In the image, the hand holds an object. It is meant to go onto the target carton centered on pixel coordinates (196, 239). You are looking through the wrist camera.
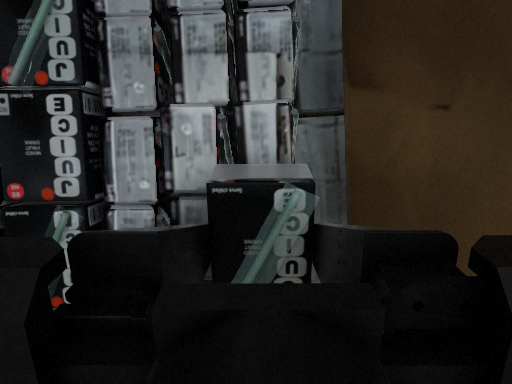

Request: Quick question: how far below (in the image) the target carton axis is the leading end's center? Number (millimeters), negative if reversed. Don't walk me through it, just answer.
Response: -15
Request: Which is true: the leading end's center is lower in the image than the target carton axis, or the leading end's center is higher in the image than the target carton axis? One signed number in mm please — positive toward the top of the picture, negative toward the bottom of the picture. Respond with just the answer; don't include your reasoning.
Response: +15
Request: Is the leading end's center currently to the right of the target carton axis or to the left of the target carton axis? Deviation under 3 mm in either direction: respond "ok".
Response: Right
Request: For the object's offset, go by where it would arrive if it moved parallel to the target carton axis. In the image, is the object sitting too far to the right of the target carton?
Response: Yes
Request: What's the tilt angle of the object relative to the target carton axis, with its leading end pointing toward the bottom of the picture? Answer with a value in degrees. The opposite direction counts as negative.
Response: -11
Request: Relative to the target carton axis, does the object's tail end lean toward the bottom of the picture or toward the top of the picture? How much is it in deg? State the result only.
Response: Down, 11°
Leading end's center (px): (261, 217)
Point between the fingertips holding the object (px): (263, 229)
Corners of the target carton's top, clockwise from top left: (167, 196), (223, 196), (224, 281), (171, 281)
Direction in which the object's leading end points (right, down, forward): [0.02, -0.33, 0.94]
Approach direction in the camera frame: [0.02, -0.14, 0.99]
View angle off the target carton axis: 19°
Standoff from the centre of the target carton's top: 10 mm
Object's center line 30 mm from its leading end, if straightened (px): (261, 231)
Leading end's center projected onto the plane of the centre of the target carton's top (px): (261, 213)
